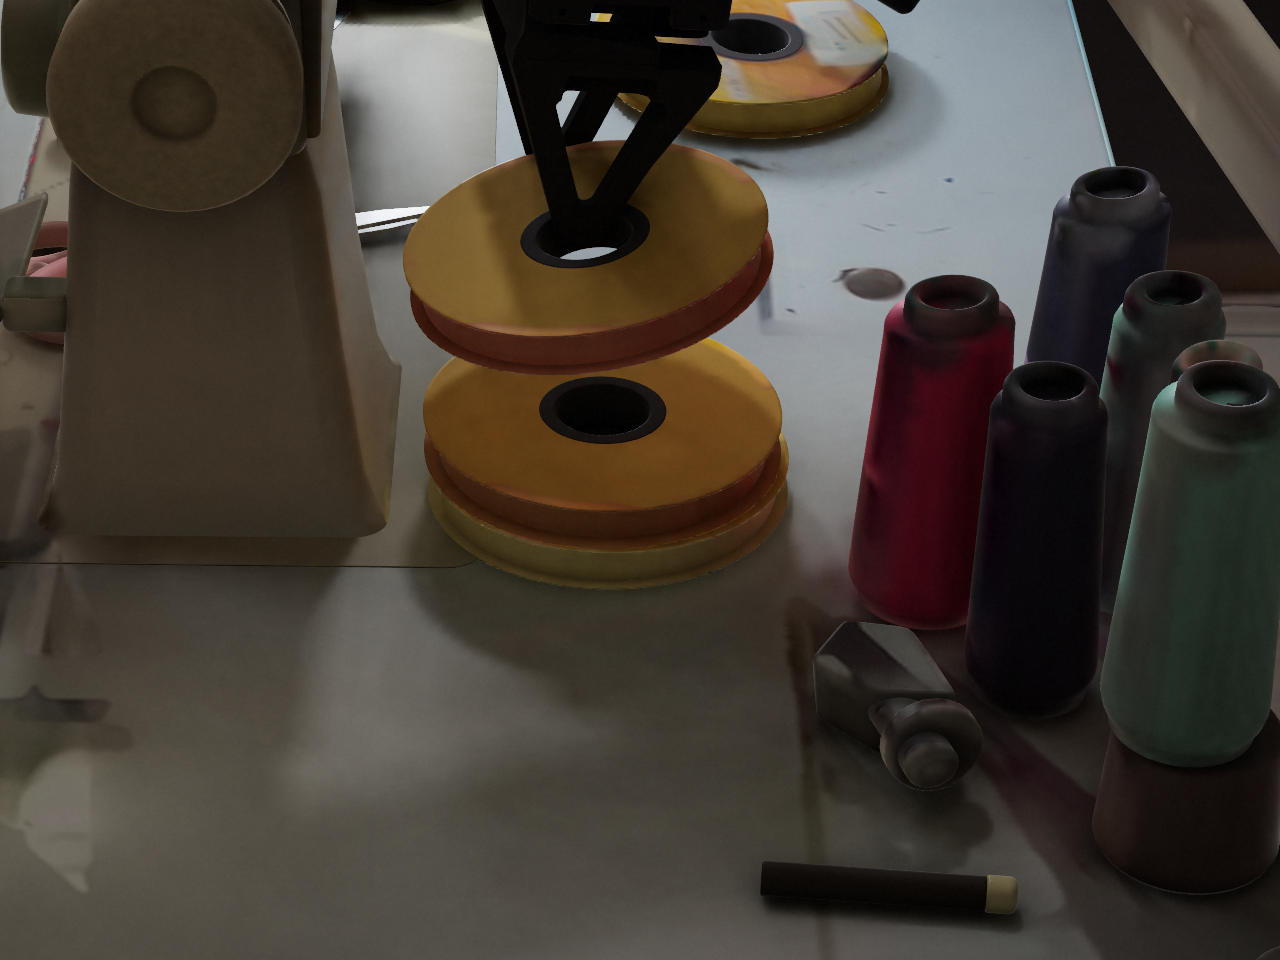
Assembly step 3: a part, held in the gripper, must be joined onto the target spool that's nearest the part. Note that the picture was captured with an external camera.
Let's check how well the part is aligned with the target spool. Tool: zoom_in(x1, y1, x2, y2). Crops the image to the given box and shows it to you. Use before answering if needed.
zoom_in(160, 90, 800, 730)
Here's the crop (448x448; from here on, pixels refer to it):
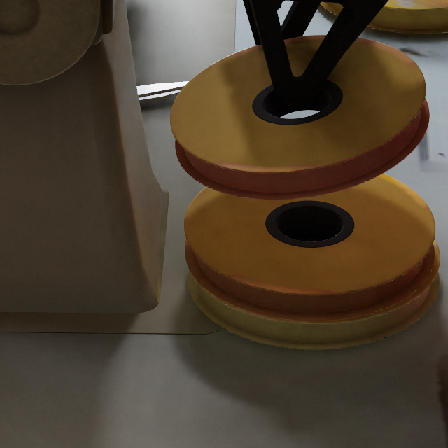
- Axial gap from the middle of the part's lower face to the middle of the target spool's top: 49 mm
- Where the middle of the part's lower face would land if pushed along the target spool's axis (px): (300, 217)
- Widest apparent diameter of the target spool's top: 253 px
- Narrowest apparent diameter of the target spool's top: 134 px
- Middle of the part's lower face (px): (302, 128)
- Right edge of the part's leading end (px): (431, 114)
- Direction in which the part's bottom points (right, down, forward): [0.12, 0.82, 0.56]
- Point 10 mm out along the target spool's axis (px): (310, 205)
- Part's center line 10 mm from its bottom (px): (299, 110)

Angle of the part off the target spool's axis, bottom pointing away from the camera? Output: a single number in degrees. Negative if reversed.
1.7

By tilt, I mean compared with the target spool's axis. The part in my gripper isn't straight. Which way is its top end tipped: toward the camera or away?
Toward the camera.
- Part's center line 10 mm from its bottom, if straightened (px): (302, 109)

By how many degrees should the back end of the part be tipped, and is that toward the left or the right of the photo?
8.5°, toward the right.

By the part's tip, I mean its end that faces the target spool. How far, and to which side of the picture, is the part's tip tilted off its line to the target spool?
8.5° to the right
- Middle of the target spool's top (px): (309, 223)
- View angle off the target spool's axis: 58.2 degrees
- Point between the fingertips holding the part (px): (283, 82)
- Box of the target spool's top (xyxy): [183, 158, 436, 293]
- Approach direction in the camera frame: [-0.03, 0.84, 0.54]

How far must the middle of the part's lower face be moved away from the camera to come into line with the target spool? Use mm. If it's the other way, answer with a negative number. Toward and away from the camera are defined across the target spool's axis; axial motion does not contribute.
-5

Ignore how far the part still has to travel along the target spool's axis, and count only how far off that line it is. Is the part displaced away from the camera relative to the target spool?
Yes
